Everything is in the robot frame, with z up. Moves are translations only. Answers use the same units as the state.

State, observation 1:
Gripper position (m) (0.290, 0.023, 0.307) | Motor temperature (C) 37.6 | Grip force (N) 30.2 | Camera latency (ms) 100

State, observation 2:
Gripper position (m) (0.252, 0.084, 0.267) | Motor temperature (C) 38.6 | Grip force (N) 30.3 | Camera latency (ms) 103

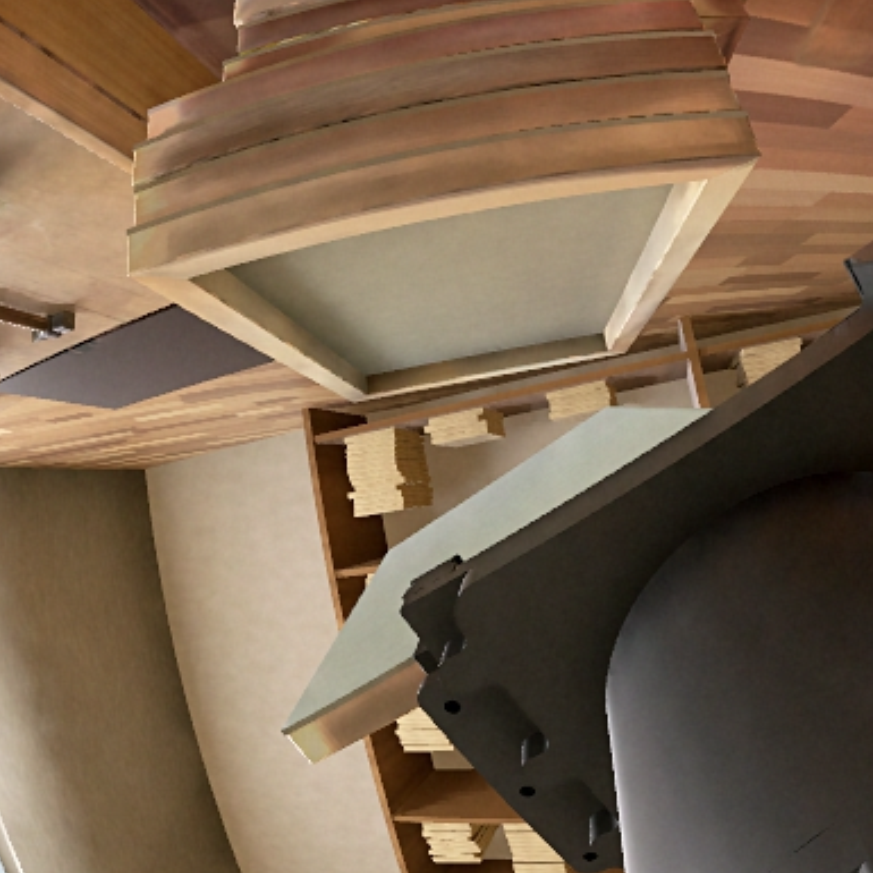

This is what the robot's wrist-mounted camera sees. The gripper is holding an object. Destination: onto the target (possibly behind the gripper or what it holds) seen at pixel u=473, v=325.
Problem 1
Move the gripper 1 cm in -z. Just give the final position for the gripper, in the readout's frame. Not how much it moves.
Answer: (0.252, 0.084, 0.257)

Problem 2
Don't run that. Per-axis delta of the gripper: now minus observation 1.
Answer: (-0.038, 0.061, -0.040)
